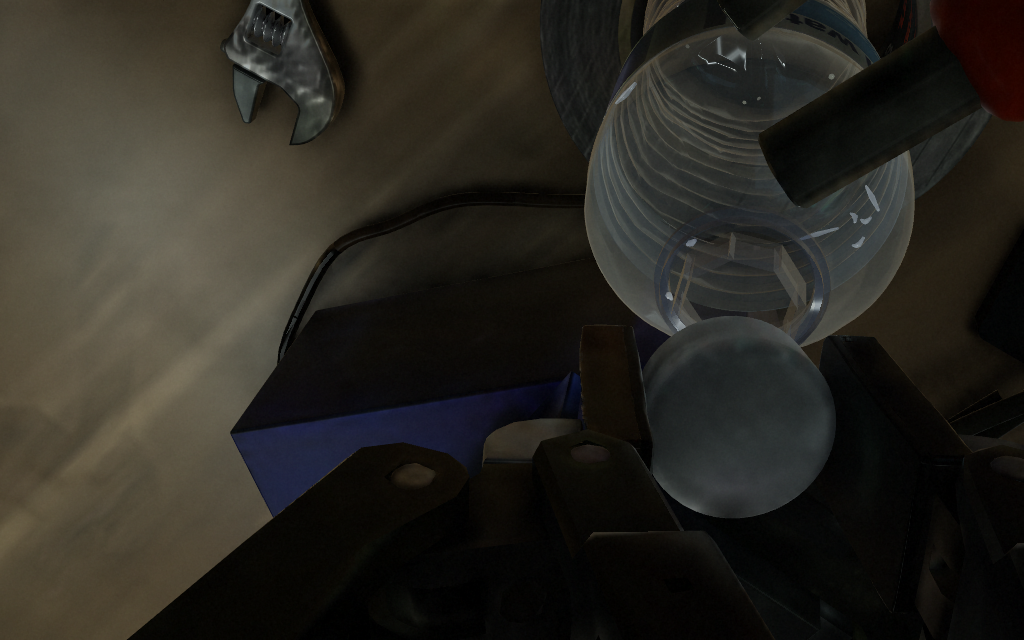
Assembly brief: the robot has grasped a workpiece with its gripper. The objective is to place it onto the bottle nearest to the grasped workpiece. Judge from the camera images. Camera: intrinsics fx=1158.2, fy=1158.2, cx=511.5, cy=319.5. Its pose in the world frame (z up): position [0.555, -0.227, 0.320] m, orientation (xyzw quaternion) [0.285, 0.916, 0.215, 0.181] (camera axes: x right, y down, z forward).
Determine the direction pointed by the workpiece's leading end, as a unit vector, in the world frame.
[0.27, 0.01, -0.96]
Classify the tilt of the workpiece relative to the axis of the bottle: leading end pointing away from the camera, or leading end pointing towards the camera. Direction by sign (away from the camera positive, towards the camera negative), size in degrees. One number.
10
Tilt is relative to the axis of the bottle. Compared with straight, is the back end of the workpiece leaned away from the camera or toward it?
Toward the camera
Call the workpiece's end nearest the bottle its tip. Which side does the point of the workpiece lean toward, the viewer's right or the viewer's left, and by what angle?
The viewer's left, 12°
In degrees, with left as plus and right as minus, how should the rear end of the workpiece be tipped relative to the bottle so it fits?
+12°
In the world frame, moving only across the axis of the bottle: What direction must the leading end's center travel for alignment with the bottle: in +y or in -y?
+y
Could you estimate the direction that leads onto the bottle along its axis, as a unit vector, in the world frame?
[0.00, 0.00, -1.00]
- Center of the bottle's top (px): x=736, y=311
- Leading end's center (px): x=724, y=403
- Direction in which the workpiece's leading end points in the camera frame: [-0.01, -0.35, 0.94]
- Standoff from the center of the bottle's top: 27.7 mm
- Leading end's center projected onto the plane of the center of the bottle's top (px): x=734, y=308
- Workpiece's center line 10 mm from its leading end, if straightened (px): x=720, y=444
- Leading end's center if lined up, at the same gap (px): x=728, y=407
